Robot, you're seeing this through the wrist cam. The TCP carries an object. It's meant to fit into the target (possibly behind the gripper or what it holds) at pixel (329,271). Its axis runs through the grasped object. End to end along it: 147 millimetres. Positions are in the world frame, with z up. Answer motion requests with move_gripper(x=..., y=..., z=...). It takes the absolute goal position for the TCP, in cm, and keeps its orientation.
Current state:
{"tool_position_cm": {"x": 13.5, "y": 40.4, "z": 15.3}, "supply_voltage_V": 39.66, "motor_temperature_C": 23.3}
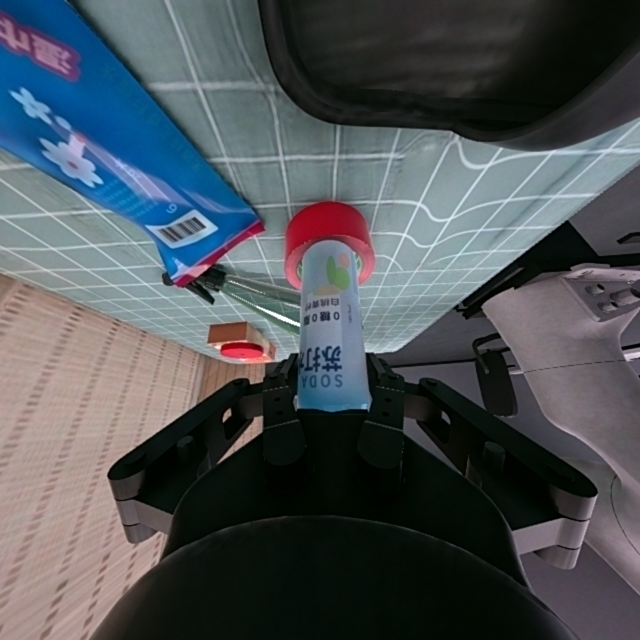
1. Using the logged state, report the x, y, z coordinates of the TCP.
{"x": 13.5, "y": 40.4, "z": 15.3}
